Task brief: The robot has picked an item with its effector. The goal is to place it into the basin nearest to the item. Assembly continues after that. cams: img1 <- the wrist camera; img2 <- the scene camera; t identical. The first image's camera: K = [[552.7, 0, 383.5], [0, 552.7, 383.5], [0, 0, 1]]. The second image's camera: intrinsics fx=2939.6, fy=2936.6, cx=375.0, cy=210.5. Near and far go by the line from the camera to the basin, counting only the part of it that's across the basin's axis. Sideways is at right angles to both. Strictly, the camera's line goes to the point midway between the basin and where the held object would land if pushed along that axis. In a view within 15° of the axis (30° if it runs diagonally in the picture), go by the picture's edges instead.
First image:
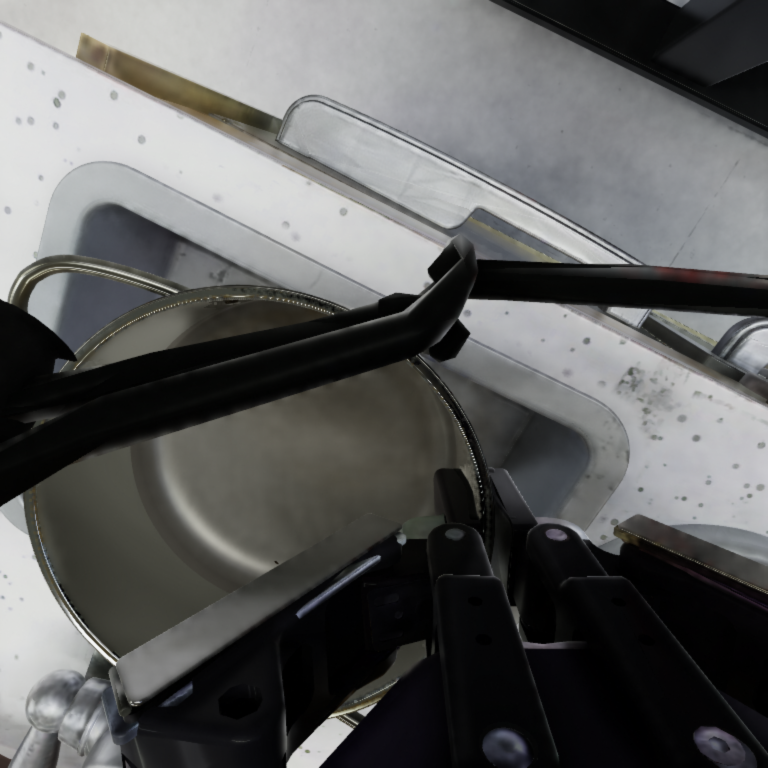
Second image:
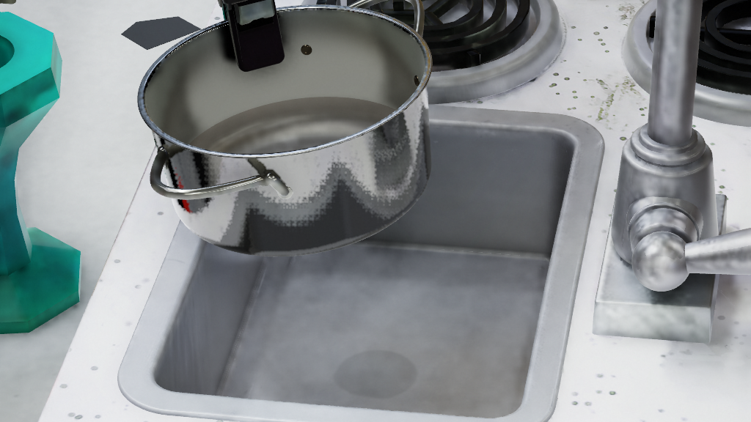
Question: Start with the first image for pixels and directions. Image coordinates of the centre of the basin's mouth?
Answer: [278, 477]
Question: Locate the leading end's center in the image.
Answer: [301, 449]
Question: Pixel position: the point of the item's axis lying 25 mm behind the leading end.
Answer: [285, 475]
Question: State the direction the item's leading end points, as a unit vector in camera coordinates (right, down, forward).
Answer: [0.08, -0.24, 0.97]
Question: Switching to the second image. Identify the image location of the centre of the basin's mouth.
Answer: [375, 251]
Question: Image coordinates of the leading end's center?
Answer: [304, 193]
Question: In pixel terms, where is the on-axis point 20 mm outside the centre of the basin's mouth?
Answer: [373, 215]
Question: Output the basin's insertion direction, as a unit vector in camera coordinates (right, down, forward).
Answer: [0.03, 0.83, 0.56]
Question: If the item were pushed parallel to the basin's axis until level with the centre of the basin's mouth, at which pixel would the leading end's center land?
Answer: [306, 240]
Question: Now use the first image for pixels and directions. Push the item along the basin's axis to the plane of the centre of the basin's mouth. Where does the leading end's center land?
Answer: [317, 422]
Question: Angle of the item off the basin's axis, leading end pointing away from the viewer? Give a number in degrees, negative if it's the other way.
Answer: +6
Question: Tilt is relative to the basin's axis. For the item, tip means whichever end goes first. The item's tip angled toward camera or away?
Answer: away
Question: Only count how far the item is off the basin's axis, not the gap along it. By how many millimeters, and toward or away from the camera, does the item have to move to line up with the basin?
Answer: 33 mm away from the camera.
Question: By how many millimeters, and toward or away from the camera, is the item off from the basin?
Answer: 33 mm toward the camera.
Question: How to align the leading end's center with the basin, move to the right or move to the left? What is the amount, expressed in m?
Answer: 0.002 m left
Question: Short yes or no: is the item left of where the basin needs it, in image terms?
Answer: No
